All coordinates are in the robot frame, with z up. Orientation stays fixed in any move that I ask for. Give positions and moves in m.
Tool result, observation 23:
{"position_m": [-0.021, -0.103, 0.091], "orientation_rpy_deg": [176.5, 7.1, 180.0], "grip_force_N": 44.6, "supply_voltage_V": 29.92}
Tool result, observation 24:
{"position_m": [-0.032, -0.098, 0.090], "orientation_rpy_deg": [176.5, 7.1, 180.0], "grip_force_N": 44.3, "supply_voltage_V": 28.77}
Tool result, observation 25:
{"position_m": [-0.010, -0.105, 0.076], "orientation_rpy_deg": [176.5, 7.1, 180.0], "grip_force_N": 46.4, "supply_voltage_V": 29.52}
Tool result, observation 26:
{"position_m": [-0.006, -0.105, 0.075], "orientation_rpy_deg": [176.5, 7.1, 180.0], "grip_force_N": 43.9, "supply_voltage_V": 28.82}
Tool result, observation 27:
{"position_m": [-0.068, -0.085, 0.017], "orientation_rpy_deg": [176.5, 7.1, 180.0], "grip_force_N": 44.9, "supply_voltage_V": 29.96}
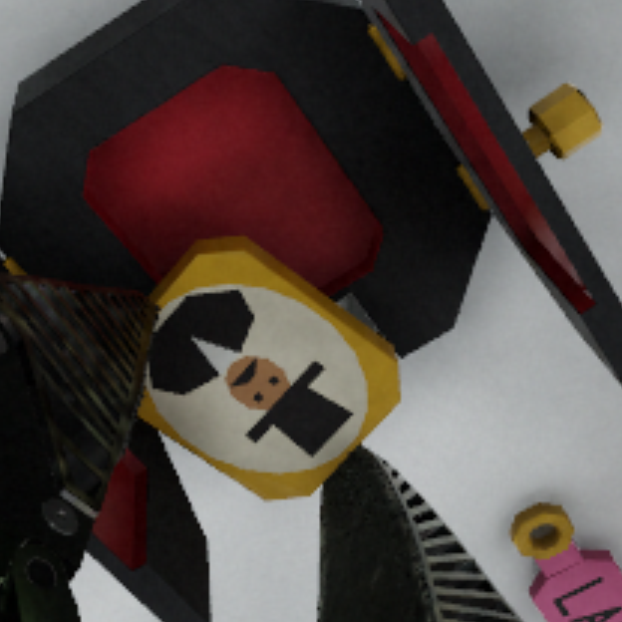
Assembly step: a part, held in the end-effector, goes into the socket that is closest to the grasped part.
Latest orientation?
[176.5, 7.1, 180.0]

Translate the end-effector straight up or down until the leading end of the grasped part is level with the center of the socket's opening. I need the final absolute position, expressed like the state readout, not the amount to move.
[-0.068, -0.085, 0.013]
